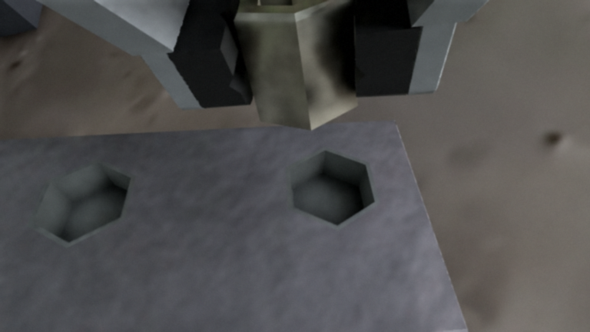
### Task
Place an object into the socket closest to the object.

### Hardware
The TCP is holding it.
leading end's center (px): (306, 99)
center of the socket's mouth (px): (330, 184)
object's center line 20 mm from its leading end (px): (292, 5)
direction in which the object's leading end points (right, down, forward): [0.15, 0.73, 0.67]

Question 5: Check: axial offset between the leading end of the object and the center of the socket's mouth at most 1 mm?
no
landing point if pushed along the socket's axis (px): (302, 187)

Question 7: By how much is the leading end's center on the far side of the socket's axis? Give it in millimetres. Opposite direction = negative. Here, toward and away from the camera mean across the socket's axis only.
-2.1

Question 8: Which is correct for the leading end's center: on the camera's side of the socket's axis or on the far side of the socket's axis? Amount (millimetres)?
camera's side, 2.1 mm

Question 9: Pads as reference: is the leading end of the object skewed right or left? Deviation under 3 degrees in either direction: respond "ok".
ok

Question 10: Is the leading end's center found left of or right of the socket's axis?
left

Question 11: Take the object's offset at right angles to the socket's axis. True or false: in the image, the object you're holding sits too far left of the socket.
True

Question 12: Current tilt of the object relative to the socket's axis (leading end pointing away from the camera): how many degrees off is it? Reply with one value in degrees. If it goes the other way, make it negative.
-10

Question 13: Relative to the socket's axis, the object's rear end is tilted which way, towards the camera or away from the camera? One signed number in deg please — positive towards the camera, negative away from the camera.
-10
